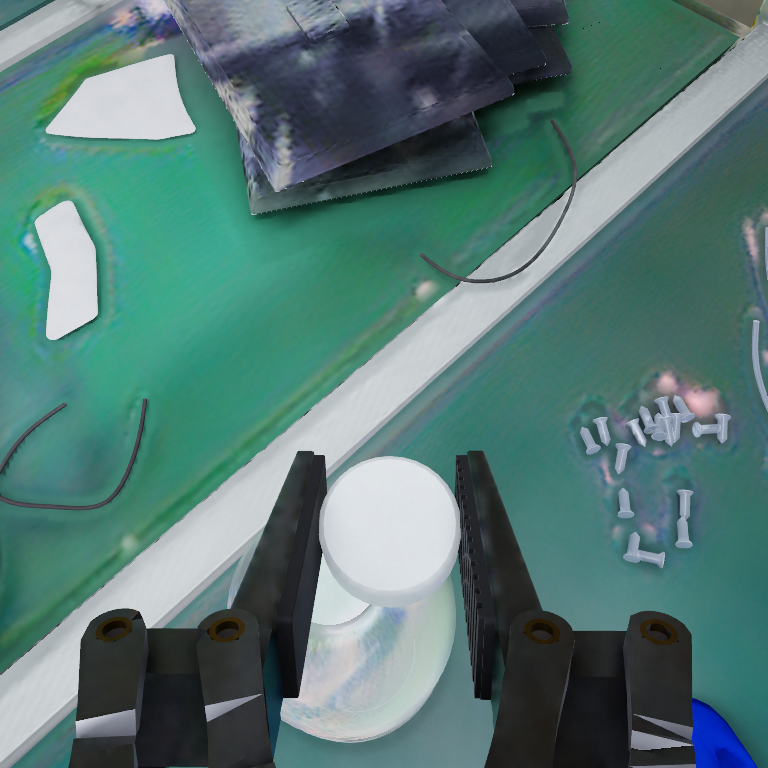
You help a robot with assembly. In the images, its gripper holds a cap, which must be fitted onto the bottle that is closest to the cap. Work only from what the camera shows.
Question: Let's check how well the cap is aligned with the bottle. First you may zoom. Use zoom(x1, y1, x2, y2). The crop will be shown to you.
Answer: zoom(230, 360, 600, 730)
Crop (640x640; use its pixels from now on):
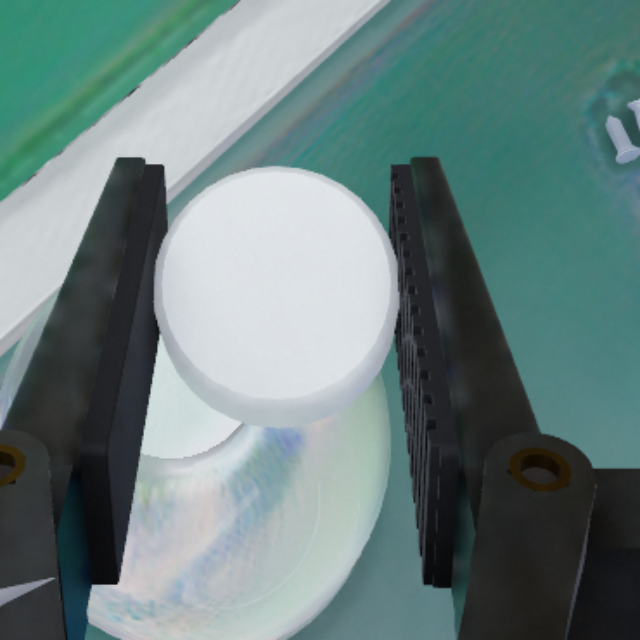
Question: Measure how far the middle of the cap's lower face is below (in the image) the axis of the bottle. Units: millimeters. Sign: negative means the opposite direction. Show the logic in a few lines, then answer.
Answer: Lower end at [277, 306], bottle at [174, 367]
Gap along the axis ≈ 27.5 mm
Pushed straight on, it lands at [283, 348]
Its miss has a component of 18.1 px toward the top of the picture
Scale that way ≈ 5.86 px/mm
Offset = 18.1 / 5.86 = 3.1 mm
So: -3.1
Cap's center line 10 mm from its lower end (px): [276, 292]
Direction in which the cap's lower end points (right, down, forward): [0.02, 0.41, 0.91]
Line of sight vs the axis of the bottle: 14 degrees
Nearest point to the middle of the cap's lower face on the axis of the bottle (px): [154, 328]
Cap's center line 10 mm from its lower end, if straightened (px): [275, 289]
